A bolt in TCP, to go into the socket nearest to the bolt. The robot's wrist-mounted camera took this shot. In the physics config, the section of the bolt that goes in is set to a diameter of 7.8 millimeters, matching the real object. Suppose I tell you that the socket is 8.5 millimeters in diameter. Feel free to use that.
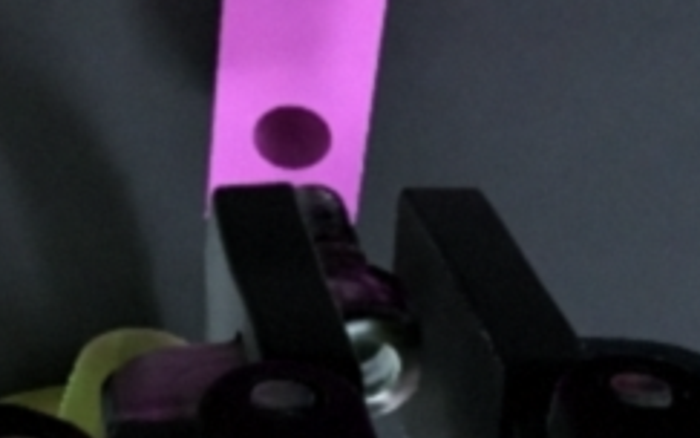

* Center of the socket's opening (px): (292, 137)
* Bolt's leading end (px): (307, 217)
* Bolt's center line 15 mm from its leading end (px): (339, 307)
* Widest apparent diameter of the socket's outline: 80 px
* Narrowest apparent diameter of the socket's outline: 64 px
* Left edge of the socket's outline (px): (252, 133)
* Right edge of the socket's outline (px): (331, 142)
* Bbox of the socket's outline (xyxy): [252, 105, 332, 169]
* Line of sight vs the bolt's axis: 36 degrees
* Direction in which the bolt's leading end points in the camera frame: [-0.06, -0.52, 0.85]
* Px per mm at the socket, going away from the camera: 7.5
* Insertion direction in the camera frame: [0.19, -0.57, 0.80]
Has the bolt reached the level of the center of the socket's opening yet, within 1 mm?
No
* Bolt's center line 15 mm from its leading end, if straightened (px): (296, 316)
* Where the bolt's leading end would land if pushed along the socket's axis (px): (318, 111)
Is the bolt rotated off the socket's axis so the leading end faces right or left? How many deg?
Left, 14 degrees
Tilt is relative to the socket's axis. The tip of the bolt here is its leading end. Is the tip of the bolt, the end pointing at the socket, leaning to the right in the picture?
No
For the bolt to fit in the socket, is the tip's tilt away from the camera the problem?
Yes
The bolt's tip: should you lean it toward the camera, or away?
toward
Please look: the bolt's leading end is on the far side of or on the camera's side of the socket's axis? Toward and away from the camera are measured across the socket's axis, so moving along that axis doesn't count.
Camera's side
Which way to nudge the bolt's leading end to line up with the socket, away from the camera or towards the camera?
Away
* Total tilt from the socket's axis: 15 degrees
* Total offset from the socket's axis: 5 mm
